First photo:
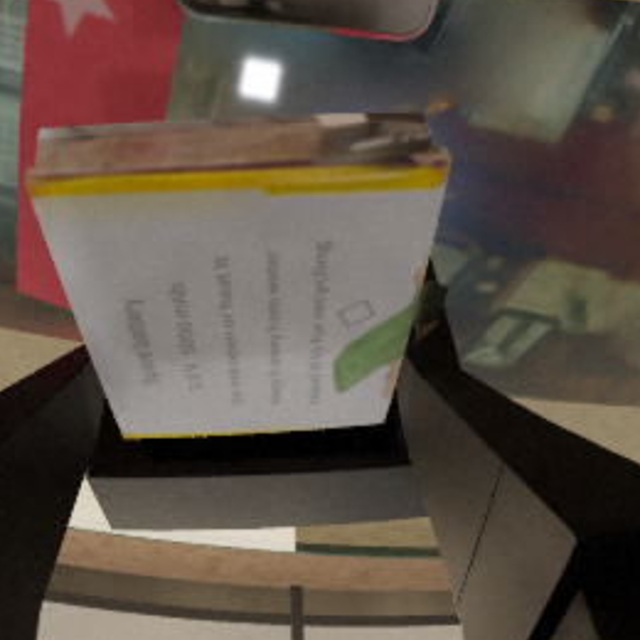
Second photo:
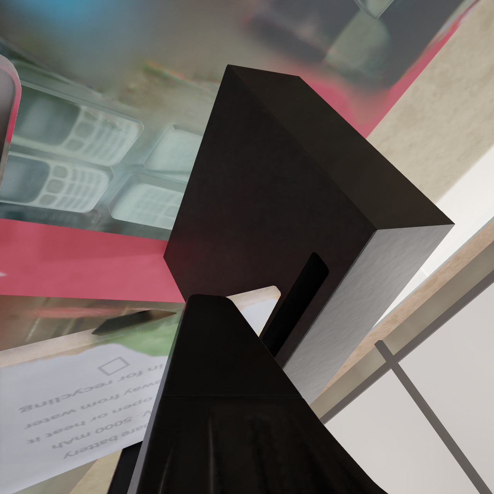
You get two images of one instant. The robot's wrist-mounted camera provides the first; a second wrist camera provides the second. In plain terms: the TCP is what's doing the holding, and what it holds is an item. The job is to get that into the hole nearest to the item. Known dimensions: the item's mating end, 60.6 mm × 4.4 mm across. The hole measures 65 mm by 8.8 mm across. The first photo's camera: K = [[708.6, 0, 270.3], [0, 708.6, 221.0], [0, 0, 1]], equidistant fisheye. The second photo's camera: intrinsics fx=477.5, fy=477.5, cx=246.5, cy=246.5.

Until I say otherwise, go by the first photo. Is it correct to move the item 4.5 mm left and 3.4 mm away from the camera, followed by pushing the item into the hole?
No. That move goes the wrong way. Tilt the item's back end 5° away from the camera, pivoting on its leading end. Move the item 4.5 mm right and 3.4 mm away from the camera. Then slide it straight in.
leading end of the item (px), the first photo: [253, 427]
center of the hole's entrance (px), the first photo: [272, 442]
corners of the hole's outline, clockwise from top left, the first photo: [143, 430], [399, 419], [404, 449], [141, 460]
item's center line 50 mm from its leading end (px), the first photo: [244, 300]
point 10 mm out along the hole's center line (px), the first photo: [272, 422]
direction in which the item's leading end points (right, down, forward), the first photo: [0.01, 0.68, 0.74]
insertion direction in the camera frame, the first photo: [0.00, 0.73, 0.68]
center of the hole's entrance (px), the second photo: [279, 329]
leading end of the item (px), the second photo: [245, 354]
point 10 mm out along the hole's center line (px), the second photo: [254, 334]
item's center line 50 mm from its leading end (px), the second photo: [88, 405]
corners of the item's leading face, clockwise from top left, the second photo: [275, 285], [283, 296], [221, 409], [215, 398]
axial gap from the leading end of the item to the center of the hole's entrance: 13.4 mm
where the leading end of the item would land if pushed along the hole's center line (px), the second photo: [278, 346]
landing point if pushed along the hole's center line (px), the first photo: [254, 454]
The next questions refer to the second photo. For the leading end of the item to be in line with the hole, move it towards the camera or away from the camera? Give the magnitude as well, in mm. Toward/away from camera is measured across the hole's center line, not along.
towards, 2.3 mm
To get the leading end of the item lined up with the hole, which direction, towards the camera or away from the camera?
towards
